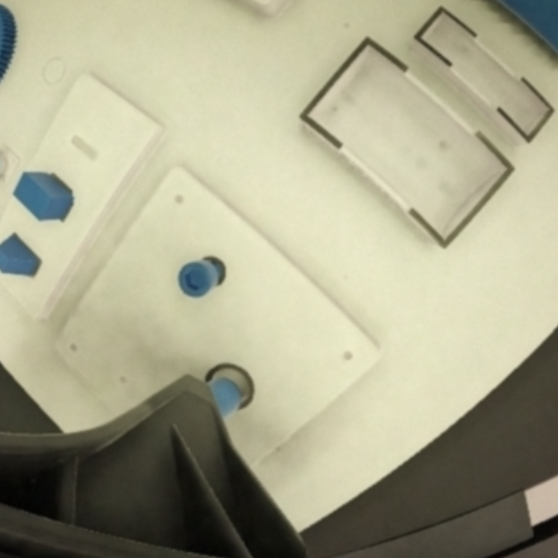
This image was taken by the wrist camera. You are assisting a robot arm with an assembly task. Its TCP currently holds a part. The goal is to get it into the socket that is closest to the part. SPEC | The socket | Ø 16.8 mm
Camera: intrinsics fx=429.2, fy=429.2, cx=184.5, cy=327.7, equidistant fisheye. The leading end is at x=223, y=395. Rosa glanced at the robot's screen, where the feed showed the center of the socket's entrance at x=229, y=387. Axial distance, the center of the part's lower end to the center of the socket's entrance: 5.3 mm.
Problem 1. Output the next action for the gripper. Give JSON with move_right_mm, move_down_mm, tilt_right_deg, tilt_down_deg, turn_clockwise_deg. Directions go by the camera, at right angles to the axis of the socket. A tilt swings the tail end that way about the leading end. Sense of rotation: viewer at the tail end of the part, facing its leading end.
{"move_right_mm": 0.9, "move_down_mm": -1.7, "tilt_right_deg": 6, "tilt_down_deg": 8, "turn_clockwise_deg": 0}

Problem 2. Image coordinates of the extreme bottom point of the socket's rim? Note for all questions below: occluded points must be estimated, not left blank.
x=228, y=405

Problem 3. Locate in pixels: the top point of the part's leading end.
x=225, y=377

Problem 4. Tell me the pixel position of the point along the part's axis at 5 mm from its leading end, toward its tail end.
x=218, y=399

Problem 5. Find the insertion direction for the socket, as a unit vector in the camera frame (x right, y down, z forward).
[0.38, -0.27, 0.88]

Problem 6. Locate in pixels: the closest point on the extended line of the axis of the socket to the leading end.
x=225, y=392

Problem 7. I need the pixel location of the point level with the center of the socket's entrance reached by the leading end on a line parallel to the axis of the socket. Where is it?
x=227, y=390
